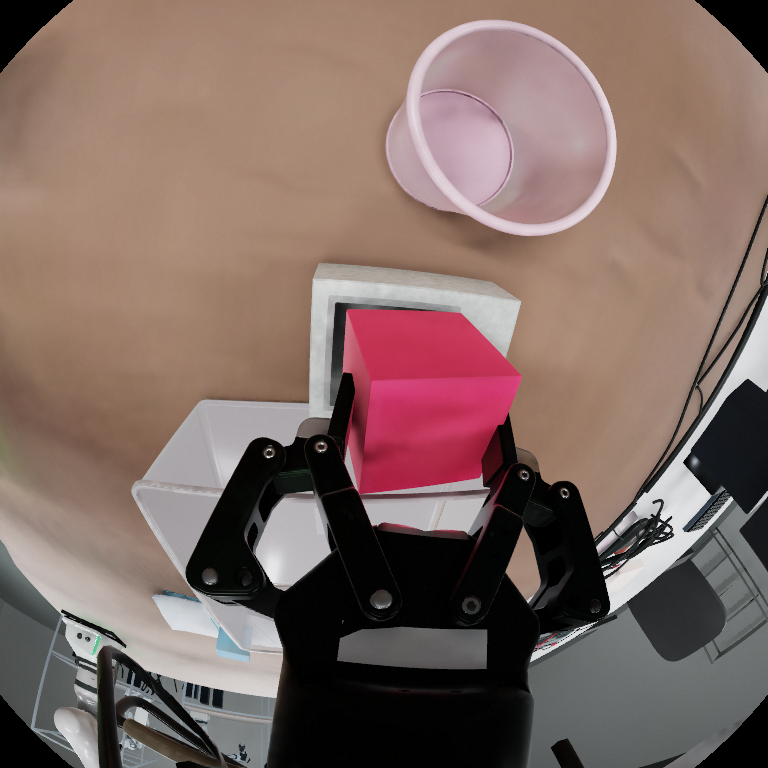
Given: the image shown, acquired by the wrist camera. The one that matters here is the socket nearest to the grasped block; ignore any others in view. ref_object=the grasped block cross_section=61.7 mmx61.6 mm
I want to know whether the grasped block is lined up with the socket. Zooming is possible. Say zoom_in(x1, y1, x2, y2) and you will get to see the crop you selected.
zoom_in(250, 160, 520, 430)
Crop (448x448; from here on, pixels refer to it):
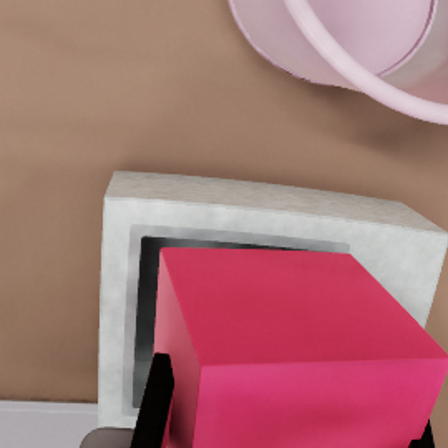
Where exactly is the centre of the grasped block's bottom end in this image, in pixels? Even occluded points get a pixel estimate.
x=247, y=335
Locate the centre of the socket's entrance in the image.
x=230, y=333
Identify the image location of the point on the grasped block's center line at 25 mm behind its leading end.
x=268, y=379
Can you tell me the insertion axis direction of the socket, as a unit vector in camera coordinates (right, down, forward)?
[-0.11, -0.51, 0.85]
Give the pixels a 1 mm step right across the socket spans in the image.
2.9
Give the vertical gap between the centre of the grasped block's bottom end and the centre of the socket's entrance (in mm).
6.8
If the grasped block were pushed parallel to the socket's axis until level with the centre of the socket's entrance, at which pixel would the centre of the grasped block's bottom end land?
x=244, y=326
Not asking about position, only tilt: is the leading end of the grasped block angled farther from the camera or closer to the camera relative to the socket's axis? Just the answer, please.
closer
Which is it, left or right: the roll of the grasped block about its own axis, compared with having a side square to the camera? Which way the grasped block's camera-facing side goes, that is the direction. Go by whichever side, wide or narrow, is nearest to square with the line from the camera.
right
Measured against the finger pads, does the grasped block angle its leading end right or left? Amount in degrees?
17° left
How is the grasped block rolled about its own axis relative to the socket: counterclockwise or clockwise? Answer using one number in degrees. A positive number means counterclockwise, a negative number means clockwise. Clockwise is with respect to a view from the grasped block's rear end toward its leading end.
+1
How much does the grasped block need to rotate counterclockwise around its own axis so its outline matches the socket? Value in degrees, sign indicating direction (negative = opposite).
-1
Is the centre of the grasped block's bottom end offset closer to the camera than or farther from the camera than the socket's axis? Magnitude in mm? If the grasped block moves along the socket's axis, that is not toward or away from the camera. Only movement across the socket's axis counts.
1.2 mm closer
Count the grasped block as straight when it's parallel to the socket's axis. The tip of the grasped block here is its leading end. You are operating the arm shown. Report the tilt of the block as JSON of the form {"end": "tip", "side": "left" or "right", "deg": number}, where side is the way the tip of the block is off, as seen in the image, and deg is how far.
{"end": "tip", "side": "left", "deg": 5}
